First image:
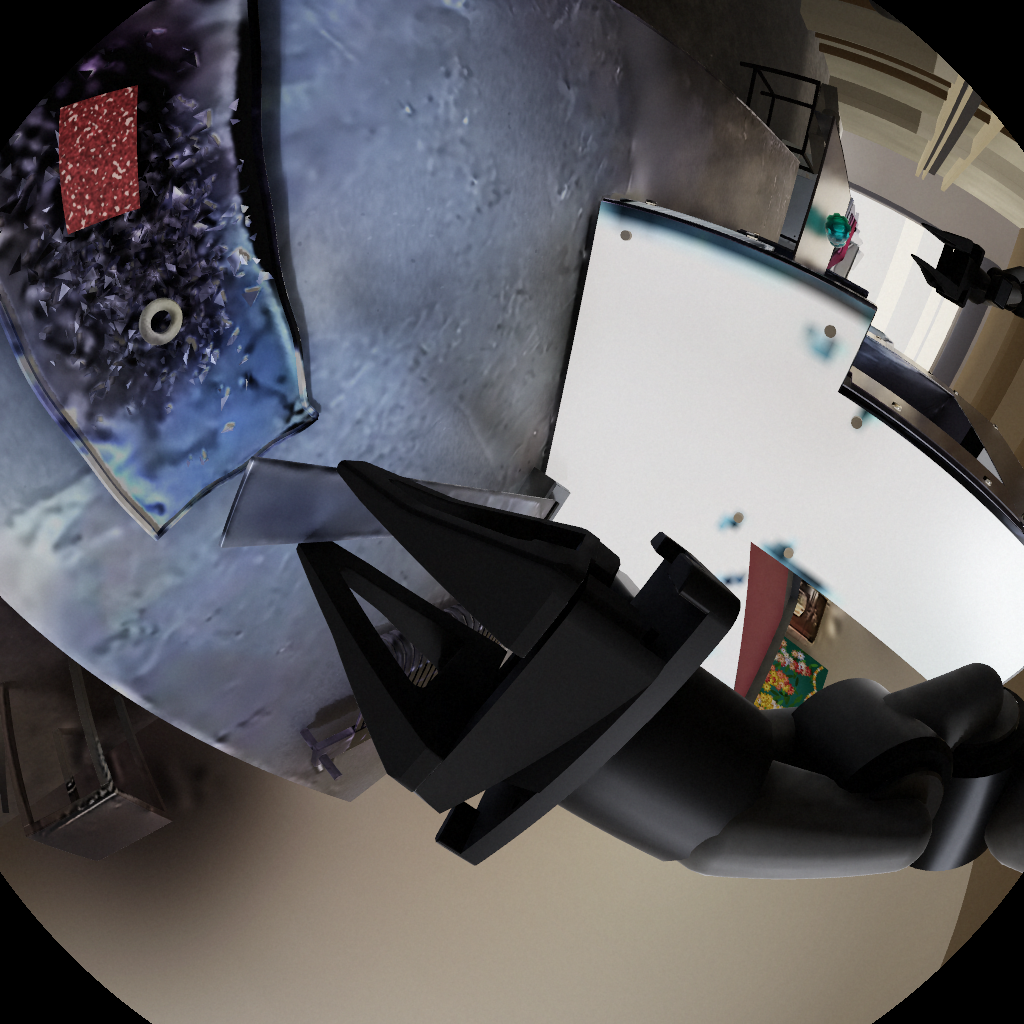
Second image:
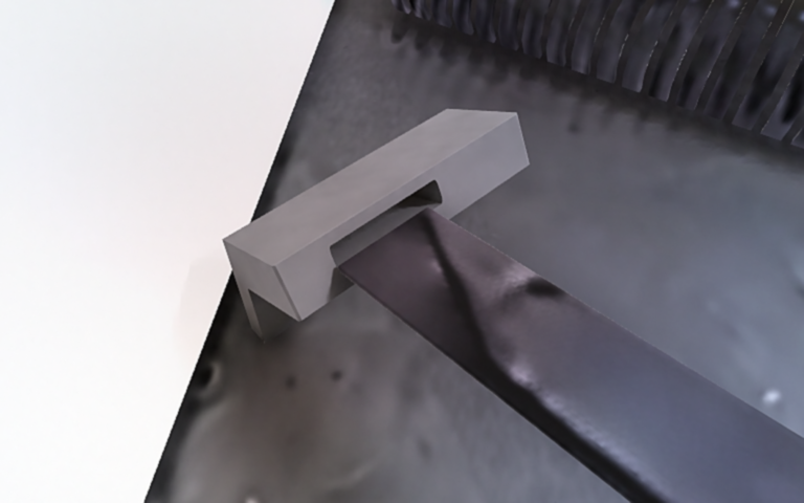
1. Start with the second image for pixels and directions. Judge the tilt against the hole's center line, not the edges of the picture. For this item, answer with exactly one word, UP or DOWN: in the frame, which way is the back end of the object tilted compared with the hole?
DOWN
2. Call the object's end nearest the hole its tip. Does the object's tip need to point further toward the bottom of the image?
Yes
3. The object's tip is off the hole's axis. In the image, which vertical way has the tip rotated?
Up
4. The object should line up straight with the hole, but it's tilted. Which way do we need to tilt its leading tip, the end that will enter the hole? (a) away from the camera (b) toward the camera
a
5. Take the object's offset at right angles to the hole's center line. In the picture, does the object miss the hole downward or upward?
It misses downward in the picture.
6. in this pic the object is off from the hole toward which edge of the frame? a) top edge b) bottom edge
b
